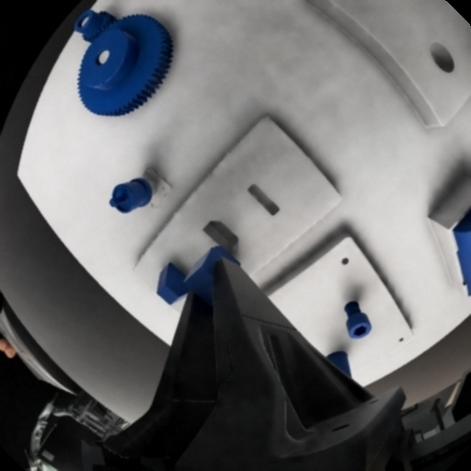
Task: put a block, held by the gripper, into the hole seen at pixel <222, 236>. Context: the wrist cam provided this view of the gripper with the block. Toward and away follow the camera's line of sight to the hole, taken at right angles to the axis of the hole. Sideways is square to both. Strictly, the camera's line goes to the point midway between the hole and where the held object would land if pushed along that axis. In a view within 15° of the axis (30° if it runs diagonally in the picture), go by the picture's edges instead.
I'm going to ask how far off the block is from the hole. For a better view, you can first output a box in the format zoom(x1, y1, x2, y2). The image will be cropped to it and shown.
zoom(160, 200, 270, 310)
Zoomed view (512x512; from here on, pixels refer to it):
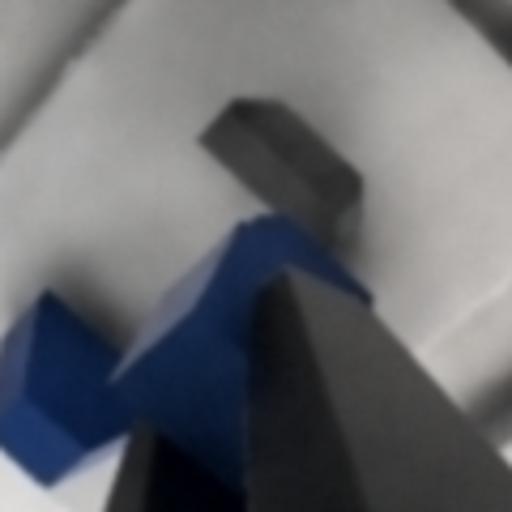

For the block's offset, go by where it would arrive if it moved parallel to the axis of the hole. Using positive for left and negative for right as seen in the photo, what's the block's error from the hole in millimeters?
-6.6 mm

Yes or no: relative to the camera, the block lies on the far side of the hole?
Yes

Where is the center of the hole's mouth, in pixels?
[289, 170]

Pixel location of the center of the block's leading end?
[304, 278]

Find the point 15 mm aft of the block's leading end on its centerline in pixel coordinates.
[270, 361]

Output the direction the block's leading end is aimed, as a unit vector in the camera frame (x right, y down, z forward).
[0.17, -0.41, 0.90]

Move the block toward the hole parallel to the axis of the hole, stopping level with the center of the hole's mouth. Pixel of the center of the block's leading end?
[313, 258]

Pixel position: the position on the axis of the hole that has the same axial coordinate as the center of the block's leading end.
[278, 188]
